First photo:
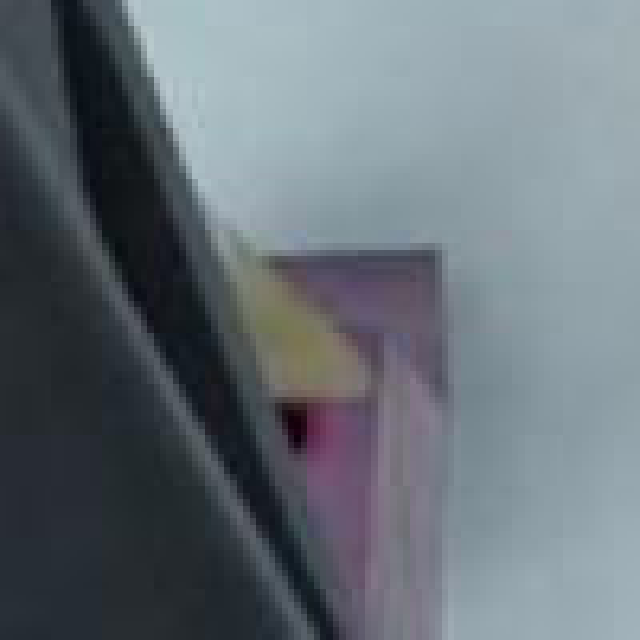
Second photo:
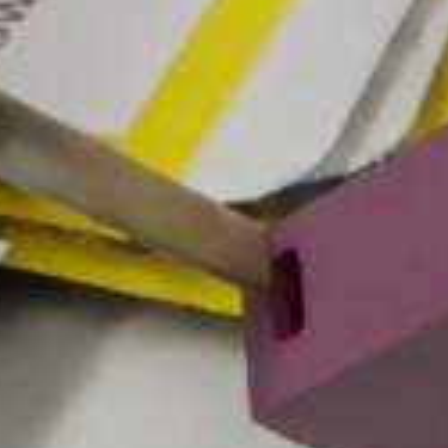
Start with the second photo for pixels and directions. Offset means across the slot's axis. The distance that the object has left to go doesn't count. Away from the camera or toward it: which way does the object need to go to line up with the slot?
toward
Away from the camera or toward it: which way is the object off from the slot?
away
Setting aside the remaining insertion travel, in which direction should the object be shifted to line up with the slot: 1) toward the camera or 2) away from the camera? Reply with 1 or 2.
1
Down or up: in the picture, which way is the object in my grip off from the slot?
up
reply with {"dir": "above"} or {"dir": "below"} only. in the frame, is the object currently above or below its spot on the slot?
{"dir": "above"}
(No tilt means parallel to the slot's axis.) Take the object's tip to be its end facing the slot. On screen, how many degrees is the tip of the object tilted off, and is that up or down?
2°, up
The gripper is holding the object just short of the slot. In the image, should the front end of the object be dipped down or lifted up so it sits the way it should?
down
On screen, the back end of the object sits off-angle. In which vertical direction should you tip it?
Up
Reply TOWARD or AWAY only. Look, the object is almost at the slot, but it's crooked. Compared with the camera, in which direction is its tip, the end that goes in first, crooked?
AWAY
